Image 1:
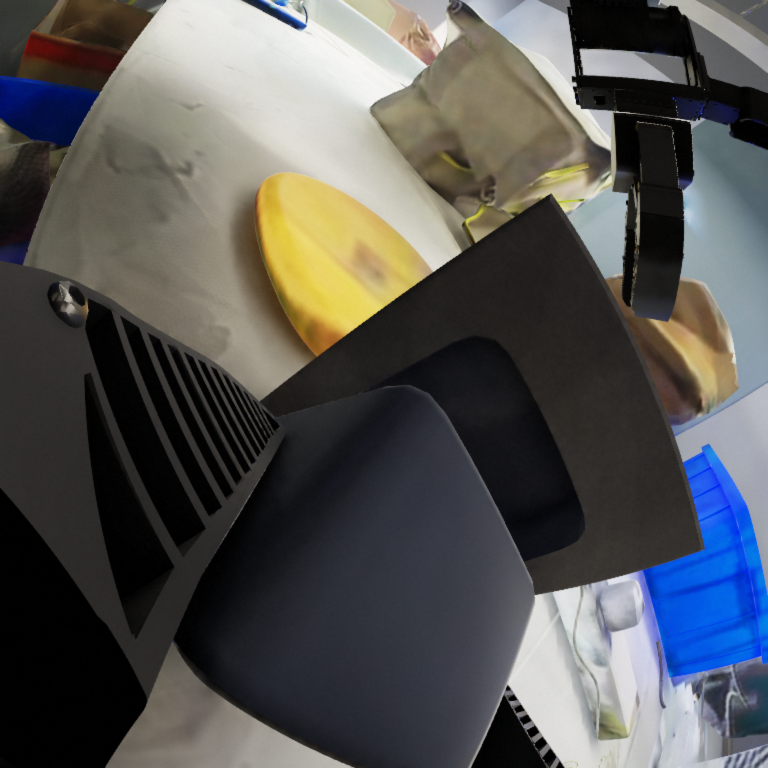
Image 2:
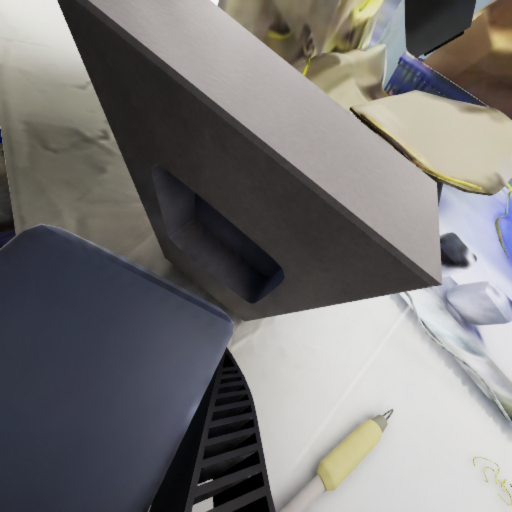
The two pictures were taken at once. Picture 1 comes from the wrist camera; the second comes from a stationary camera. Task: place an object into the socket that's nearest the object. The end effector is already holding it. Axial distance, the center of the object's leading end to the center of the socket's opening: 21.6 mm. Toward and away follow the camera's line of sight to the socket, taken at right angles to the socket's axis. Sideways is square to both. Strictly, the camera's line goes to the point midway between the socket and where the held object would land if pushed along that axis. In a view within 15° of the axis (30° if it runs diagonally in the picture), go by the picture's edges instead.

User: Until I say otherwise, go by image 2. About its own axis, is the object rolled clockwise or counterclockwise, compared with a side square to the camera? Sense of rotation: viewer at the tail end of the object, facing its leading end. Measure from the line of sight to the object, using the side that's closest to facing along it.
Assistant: counterclockwise
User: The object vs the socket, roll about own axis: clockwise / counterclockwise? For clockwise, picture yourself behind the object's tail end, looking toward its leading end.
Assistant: clockwise
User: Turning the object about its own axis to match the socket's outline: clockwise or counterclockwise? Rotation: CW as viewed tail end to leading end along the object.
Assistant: counterclockwise
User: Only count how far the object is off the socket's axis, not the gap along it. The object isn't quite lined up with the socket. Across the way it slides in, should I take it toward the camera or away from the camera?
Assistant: toward
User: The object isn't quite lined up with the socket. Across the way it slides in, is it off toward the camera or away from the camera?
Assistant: away
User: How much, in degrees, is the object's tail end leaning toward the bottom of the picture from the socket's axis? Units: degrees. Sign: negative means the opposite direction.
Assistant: 12.0
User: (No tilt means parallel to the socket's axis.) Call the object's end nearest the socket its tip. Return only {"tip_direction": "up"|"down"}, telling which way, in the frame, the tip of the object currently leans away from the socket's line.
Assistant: {"tip_direction": "up"}
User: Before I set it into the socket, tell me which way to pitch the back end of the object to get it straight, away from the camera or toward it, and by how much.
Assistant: Toward the camera by 7.8°
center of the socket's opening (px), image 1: (454, 480)
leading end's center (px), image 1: (398, 515)
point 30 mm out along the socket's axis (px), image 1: (402, 555)
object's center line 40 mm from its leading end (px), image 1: (287, 666)
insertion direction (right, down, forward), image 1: [0.48, -0.32, 0.82]
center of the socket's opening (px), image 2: (213, 253)
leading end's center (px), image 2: (168, 282)
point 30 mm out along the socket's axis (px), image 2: (160, 305)
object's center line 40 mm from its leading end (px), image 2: (93, 387)
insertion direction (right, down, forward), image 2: [0.54, -0.67, 0.51]
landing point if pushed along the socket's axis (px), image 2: (204, 248)
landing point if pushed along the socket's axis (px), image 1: (435, 467)
